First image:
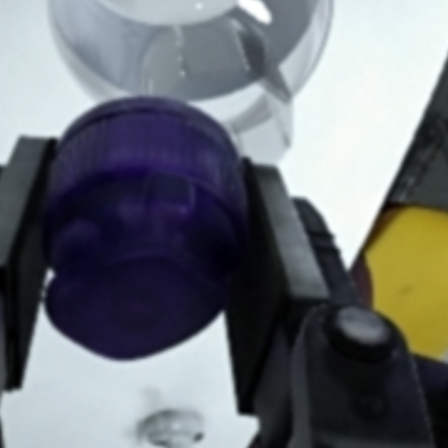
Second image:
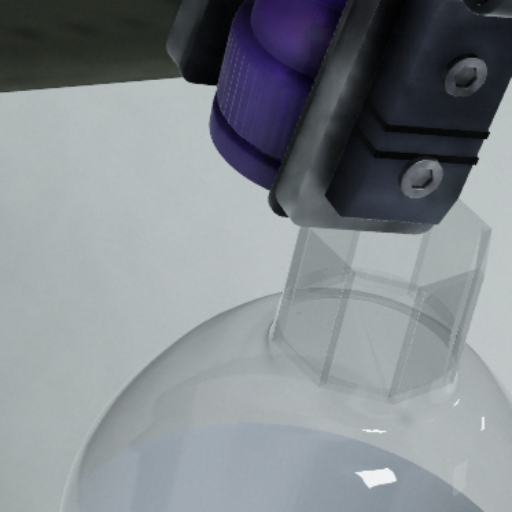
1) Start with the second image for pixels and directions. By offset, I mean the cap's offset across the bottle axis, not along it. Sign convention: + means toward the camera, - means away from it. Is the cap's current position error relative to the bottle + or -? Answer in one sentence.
The error is -.
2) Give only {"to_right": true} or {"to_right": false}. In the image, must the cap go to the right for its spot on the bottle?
{"to_right": true}
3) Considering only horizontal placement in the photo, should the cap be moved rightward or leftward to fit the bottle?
It should be moved rightward.
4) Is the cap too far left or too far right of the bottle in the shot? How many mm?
Left, 11.7 mm
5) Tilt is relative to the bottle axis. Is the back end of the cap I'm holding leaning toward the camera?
No.
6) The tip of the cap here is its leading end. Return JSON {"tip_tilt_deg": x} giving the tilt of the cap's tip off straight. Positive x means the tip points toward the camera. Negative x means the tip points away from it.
{"tip_tilt_deg": 3}
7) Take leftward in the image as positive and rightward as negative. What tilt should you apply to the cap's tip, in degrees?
2°
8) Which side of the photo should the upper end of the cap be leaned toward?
The right.
